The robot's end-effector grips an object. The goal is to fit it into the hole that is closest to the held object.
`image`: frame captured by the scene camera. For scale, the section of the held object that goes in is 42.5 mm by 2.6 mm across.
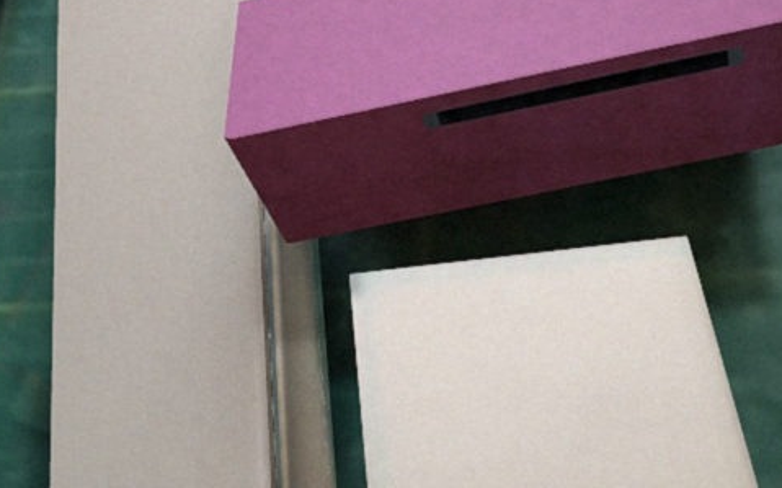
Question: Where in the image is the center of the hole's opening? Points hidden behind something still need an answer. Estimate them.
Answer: (581, 88)
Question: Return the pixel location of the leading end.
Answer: (518, 256)
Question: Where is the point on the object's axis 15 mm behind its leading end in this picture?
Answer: (537, 359)
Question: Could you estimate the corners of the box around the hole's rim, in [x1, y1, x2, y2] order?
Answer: [435, 49, 729, 126]
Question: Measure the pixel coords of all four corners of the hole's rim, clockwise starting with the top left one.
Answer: (435, 111), (727, 49), (729, 65), (441, 126)
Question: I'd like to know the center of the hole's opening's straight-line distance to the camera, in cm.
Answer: 17.7 cm
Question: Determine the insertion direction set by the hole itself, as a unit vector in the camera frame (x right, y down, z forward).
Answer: [-0.07, -0.74, 0.67]
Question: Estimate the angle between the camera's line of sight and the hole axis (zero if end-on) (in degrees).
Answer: 45.1
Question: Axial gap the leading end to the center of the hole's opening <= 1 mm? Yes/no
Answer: No
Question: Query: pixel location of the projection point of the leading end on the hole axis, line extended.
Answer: (610, 263)
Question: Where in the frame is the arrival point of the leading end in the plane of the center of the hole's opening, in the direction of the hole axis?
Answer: (500, 79)
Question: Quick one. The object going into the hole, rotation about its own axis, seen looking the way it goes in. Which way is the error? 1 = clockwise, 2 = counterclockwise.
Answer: 1
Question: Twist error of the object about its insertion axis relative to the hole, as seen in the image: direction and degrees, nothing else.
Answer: clockwise 10.8°
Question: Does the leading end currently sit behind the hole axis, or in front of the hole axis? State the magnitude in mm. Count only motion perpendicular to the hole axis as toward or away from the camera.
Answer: 4.2 mm in front
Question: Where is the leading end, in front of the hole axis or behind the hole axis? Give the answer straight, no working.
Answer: In front
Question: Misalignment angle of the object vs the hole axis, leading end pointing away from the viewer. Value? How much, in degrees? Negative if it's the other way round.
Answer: -3.4
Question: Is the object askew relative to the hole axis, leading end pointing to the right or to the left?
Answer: Left
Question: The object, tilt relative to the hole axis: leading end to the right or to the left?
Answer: Left
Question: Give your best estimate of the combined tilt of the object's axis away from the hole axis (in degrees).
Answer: 5.0
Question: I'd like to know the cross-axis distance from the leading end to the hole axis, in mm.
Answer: 12.2
